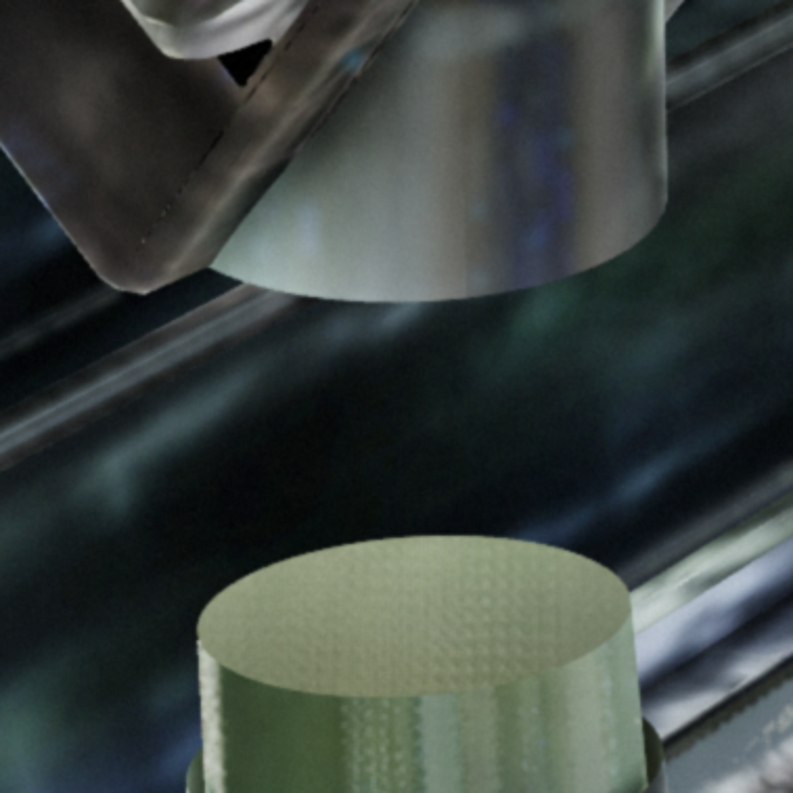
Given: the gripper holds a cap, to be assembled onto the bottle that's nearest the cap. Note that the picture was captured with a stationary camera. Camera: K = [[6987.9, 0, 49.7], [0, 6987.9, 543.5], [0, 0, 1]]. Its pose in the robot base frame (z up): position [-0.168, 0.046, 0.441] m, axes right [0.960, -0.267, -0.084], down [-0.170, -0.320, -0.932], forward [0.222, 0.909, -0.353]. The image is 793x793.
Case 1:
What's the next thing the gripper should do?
Swing the cap's rear end 5° to the far side, pivoting on its lower end. Move the cap 1.8 mm left and 4.7 mm to the far side. Then slide it straight on.
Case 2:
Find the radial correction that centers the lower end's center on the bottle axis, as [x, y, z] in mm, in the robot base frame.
[-0.4, 5.0, 0.0]
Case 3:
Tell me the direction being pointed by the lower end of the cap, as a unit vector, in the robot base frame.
[-0.01, 0.09, -1.00]
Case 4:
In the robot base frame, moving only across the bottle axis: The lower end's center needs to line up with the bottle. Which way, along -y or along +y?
+y
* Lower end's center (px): [414, 200]
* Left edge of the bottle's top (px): [194, 628]
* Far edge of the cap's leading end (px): [407, 106]
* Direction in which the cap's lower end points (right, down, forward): [0.06, 0.90, 0.43]
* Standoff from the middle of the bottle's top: 28.9 mm
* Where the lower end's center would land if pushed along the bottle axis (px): [444, 639]
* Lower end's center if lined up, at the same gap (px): [382, 179]
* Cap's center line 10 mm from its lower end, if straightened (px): [403, 44]
